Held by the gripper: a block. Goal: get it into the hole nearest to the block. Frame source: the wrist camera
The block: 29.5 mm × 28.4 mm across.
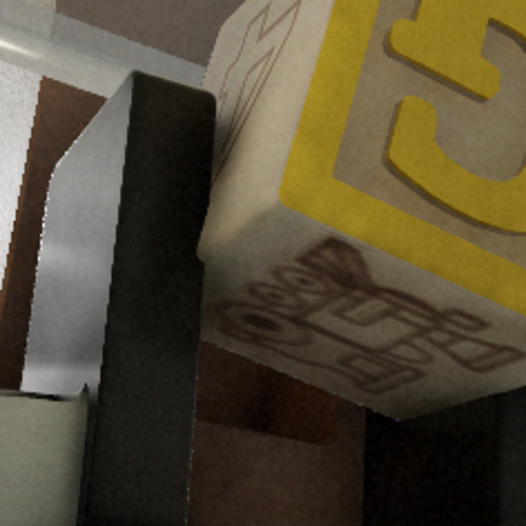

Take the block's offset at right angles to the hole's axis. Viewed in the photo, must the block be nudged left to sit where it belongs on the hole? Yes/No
Yes
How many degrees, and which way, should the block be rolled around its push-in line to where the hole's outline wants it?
9° counterclockwise.
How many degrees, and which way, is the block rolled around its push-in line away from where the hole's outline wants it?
9° clockwise.
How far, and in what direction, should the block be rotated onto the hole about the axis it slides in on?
9 degrees counterclockwise
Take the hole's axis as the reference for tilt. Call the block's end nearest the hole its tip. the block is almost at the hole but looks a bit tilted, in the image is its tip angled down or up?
its tip is angled up.
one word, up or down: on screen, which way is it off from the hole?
down
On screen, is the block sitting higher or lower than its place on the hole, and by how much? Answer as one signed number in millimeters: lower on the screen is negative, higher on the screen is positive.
-1 mm
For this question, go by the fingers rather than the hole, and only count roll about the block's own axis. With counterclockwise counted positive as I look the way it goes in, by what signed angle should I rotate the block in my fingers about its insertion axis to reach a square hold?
11°
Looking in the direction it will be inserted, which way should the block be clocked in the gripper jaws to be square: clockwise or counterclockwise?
Counterclockwise
